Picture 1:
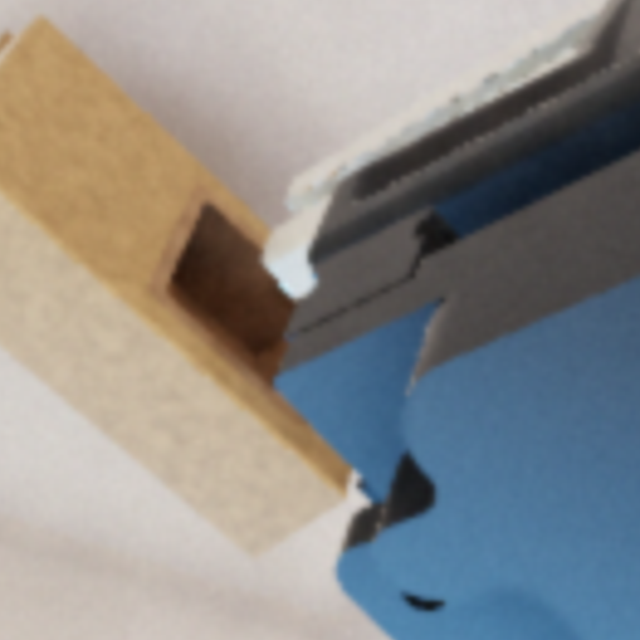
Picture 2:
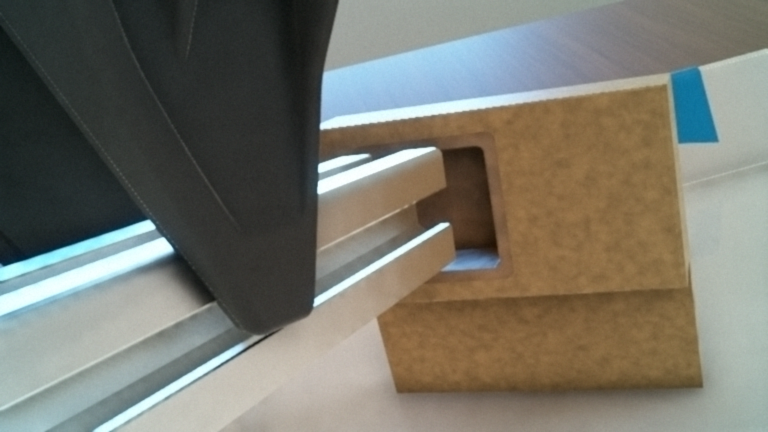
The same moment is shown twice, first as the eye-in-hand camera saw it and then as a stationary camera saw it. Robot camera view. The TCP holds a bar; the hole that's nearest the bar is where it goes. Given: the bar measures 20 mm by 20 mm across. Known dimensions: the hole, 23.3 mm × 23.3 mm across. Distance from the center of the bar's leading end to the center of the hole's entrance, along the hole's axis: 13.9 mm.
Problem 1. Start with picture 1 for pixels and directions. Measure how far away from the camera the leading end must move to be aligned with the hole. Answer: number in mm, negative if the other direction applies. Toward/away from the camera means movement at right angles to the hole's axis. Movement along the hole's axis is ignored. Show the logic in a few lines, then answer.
Picture 1: leading end at [328, 272], hole at [249, 300]
Picture 2: leading end at [395, 209], hole at [431, 212]
Let g be the gap along the axis, d the offset away from picture 1's camera, and s the offset downward in picture 1
s ≈ 3.2 mm
In picture 1 it looks 10.1 mm out along the axis: 0.85 g + 0.52 d = 10.1
In picture 2 it looks -4.6 mm across the axis (down is positive): 0.58 d - 0.81 s = -4.6
Solving: g = 14.0 mm, d = -3.5 mm
Answer: 3.5
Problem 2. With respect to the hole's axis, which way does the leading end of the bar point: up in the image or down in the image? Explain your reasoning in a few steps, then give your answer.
Leading end at [328, 272]
10 mm back along its center line: [388, 237]
If it were straight, that would be at [384, 229]
The difference has a component of 8.4 px down in the image
At about 8.03 px/mm, that's 8.4 / 8.03 = 1.0 mm
Its tail end leans asin(1.0 / 10) = 6° that way, so its leading end points up in the image
Answer: up
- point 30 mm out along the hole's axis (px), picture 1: [413, 176]
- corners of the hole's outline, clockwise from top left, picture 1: [206, 198], [323, 308], [295, 409], [164, 291]
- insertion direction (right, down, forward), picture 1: [-0.73, 0.54, 0.42]
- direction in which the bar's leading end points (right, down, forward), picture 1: [-0.78, 0.45, 0.44]
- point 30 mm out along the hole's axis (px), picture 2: [380, 258]
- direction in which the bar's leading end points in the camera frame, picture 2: [0.41, -0.20, 0.89]
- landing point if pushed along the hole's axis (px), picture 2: [418, 191]
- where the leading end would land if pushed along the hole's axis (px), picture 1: [253, 328]
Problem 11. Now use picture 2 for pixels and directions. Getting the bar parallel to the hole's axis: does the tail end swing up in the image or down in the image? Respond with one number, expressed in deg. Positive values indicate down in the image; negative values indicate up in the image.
2
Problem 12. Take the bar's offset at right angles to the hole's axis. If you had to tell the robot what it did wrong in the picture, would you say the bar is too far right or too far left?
I'd say it's too far left.
